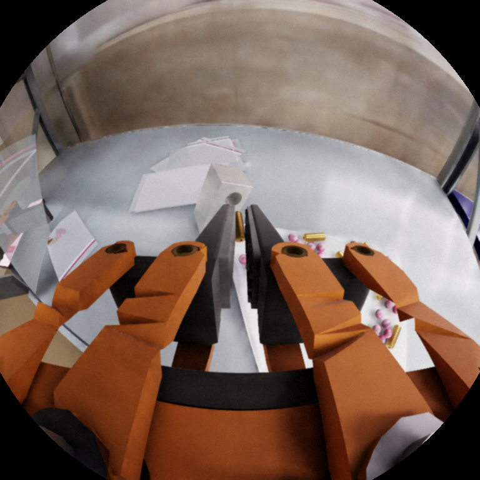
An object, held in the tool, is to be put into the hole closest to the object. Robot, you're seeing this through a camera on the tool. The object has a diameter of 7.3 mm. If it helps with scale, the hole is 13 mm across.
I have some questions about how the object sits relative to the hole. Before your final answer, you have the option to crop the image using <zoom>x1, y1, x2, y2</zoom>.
<zoom>170, 180, 270, 280</zoom>
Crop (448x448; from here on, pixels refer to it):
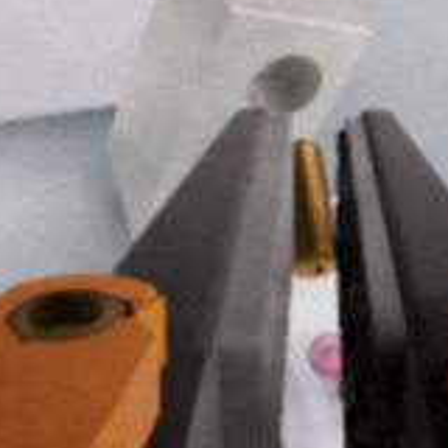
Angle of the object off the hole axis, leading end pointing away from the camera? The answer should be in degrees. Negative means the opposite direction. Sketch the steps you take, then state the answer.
Leading end at (296, 151)
10 mm back along its center line: (306, 210)
If it were straight, that would be at (320, 201)
The difference has a component of 3.8 px away from the camera
At about 4.23 px/mm, that's 3.8 / 4.23 = 0.9 mm
Its tail end leans asin(0.9 / 10) = 5° that way, so its leading end points toward the camera
Final answer: -5
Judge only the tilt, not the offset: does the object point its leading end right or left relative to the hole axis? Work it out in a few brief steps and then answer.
Leading end at (296, 151)
10 mm back along its center line: (306, 210)
If it were straight, that would be at (320, 201)
The difference has a component of 17.2 px left
At about 7.18 px/mm, that's 17.2 / 7.18 = 2.4 mm
Its tail end leans asin(2.4 / 10) = 14° that way, so its leading end points right
Final answer: Right
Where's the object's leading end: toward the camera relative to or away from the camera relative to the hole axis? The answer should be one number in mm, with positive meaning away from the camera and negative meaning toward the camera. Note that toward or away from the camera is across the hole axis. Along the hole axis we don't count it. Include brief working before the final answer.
Leading end at (296, 151), hole at (284, 87)
Gap along the axis ≈ 17.0 mm
Pushed straight in, it lands at (259, 78)
Its miss has a component of 19.2 px toward the camera
Scale that way ≈ 4.36 px/mm
Offset = 19.2 / 4.36 = 4.4 mm
Final answer: -4.4
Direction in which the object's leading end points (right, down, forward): [-0.15, -0.89, 0.43]
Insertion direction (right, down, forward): [-0.35, -0.77, 0.53]
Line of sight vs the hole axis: 46 degrees
